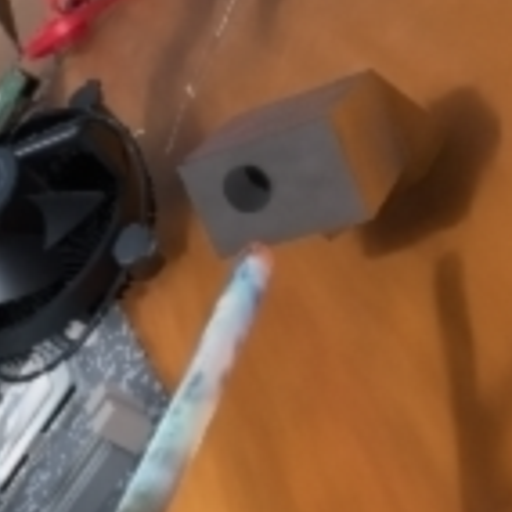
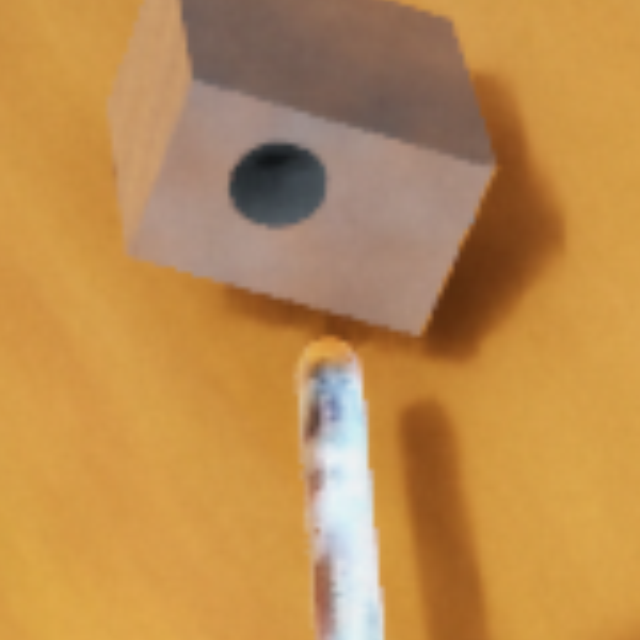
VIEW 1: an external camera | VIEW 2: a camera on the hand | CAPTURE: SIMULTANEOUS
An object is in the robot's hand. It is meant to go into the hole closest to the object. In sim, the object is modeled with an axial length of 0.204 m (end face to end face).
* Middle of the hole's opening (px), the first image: [247, 189]
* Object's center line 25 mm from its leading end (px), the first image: [230, 342]
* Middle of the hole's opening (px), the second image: [278, 185]
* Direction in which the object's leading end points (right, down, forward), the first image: [0.32, -0.60, 0.73]
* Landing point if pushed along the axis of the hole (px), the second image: [306, 261]
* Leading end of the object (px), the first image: [257, 254]

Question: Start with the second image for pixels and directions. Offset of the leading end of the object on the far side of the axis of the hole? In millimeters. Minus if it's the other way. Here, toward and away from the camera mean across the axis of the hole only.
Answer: 9.5

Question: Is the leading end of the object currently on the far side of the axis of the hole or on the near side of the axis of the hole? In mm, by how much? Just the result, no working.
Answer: Far side, 9.5 mm
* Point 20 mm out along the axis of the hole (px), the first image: [210, 228]

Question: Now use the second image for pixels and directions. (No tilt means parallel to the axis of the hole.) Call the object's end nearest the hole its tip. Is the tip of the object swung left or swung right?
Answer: It's swung right.
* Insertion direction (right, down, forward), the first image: [0.48, -0.45, 0.75]
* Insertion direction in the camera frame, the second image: [-0.10, -0.71, 0.69]
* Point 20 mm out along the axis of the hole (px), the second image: [298, 285]
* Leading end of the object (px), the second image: [326, 354]

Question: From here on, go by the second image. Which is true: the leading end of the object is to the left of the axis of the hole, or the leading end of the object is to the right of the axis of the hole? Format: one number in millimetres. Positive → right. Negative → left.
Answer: 1.4

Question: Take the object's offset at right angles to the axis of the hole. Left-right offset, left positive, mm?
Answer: -1.4 mm

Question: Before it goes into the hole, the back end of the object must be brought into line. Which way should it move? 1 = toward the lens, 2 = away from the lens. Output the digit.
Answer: 1
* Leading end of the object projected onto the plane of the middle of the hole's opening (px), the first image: [289, 215]

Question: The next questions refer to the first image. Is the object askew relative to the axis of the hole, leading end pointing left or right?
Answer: Left
